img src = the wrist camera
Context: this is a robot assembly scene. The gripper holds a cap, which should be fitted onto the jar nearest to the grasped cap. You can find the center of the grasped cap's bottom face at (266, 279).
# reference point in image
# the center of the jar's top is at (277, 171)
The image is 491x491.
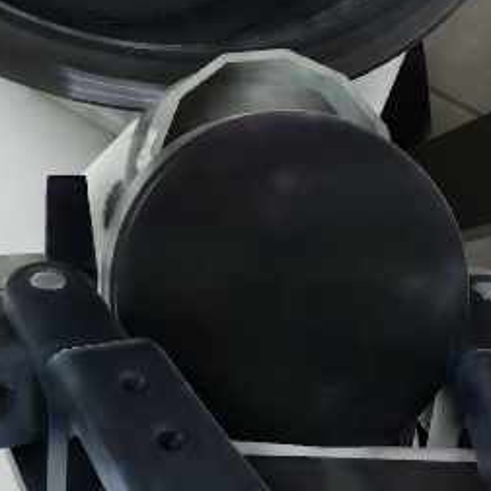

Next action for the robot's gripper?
Tilt the cap's rear end 10° toward the top of the picture and 11° further from the camera, pivoting on its leading end. Shift the cap 13 mm toward the top of the picture and 12 mm further from the camera. Then guide it straight on.
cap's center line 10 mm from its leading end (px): (289, 291)
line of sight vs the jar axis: 26°
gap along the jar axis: 9 mm
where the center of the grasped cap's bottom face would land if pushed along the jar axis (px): (241, 285)
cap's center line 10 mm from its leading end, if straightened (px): (298, 271)
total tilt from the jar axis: 15°
